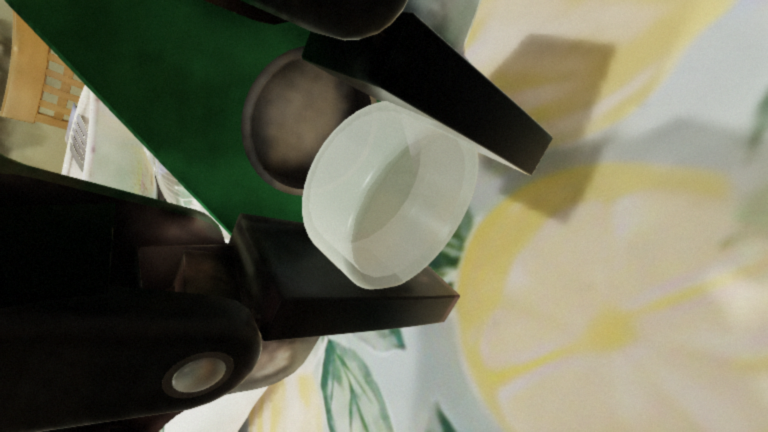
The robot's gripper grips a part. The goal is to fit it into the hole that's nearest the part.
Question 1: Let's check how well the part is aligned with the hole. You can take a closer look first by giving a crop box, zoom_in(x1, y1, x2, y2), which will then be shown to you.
zoom_in(120, 0, 540, 420)
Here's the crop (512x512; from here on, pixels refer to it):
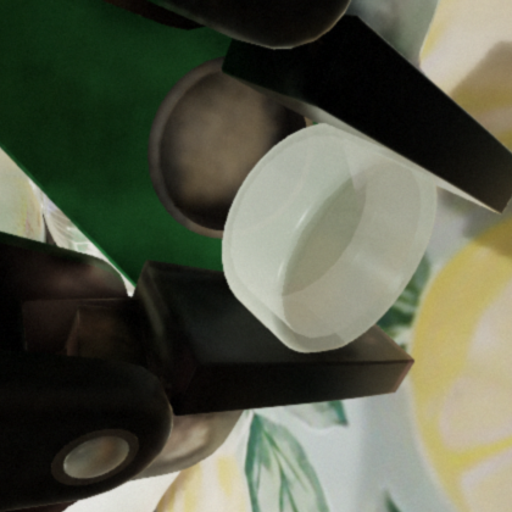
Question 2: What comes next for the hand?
Swing the part's tail end 5° toward the camera, pivoting on its leading end. Move the part 3.4 mm up in the image and 3.5 mm away from the camera. Then guide it straight in.
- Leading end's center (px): (306, 222)
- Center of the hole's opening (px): (241, 156)
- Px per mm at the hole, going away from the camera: 4.7
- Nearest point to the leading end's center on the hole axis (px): (333, 212)
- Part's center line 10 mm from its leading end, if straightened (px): (354, 255)
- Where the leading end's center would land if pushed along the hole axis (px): (218, 162)
